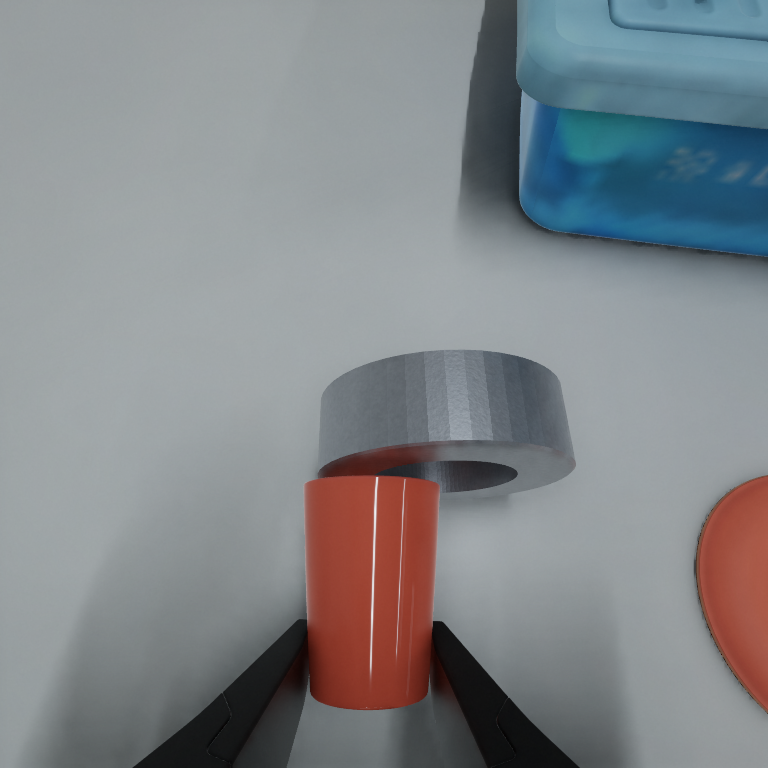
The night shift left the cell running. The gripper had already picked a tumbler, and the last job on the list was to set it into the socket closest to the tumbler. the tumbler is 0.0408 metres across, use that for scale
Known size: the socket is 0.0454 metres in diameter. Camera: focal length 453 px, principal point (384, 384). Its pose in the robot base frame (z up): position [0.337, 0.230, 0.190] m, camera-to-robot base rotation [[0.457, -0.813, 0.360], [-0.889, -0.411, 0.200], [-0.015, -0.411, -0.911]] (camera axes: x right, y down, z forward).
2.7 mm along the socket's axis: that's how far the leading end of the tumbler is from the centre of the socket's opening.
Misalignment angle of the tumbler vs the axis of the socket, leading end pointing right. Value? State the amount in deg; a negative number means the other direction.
1
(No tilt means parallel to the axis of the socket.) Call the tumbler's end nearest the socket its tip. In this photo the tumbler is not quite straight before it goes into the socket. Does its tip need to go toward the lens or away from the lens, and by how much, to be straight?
Away from the lens, 4°
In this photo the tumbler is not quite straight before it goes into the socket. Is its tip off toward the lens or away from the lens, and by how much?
Toward the lens, 4°
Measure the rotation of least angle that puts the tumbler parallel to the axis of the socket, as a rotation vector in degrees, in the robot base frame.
[-2, 3, 1]
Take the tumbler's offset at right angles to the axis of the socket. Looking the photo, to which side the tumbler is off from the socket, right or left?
Left
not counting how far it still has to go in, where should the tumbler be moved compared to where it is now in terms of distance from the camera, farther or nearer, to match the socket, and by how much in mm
farther, 6 mm
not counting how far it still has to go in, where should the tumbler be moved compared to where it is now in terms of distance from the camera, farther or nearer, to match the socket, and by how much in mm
farther, 6 mm
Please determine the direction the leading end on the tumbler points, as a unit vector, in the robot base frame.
[0.89, 0.45, 0.07]
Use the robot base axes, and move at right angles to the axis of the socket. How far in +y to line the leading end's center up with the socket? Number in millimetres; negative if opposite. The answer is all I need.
-20
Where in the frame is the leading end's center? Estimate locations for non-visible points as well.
(372, 485)
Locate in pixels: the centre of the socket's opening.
(443, 479)
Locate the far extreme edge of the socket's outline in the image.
(439, 492)
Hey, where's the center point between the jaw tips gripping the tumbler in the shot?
(373, 629)
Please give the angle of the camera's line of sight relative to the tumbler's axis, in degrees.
82
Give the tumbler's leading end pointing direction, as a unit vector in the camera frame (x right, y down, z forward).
[0.00, -0.94, 0.35]
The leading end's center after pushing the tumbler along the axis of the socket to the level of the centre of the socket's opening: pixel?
(371, 477)
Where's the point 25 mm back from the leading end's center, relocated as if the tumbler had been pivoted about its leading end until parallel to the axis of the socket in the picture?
(372, 575)
